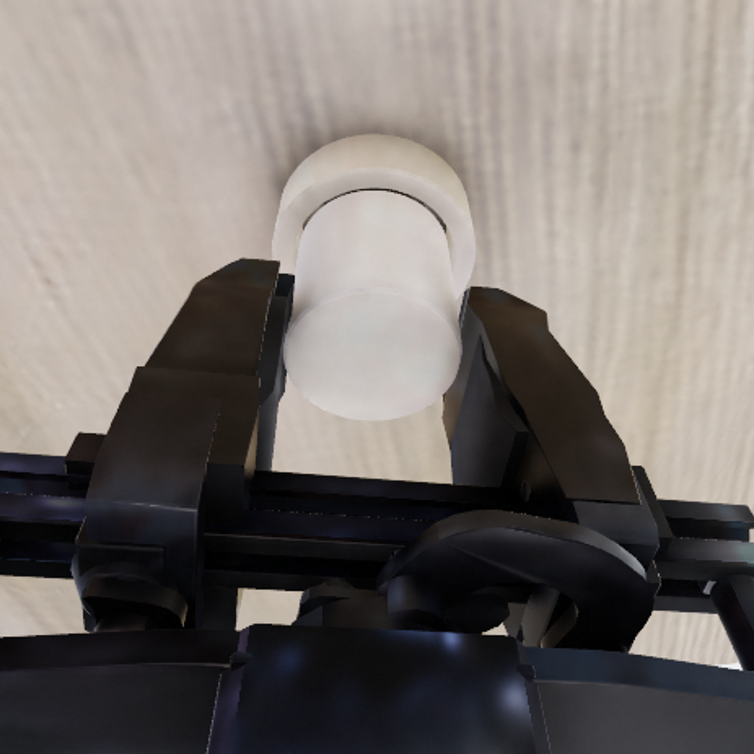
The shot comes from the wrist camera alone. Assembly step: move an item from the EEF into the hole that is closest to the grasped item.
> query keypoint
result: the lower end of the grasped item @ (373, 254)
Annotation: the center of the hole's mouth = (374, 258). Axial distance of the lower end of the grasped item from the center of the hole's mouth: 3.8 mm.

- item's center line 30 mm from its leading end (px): (373, 359)
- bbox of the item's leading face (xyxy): [299, 189, 448, 313]
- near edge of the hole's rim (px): (375, 188)
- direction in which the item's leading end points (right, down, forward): [-0.03, -0.55, 0.83]
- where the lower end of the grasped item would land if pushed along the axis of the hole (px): (374, 243)

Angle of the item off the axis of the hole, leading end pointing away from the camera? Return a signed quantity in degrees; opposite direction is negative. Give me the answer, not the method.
1

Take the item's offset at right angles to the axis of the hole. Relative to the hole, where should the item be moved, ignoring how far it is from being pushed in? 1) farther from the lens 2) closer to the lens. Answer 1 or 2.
1
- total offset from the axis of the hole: 4 mm
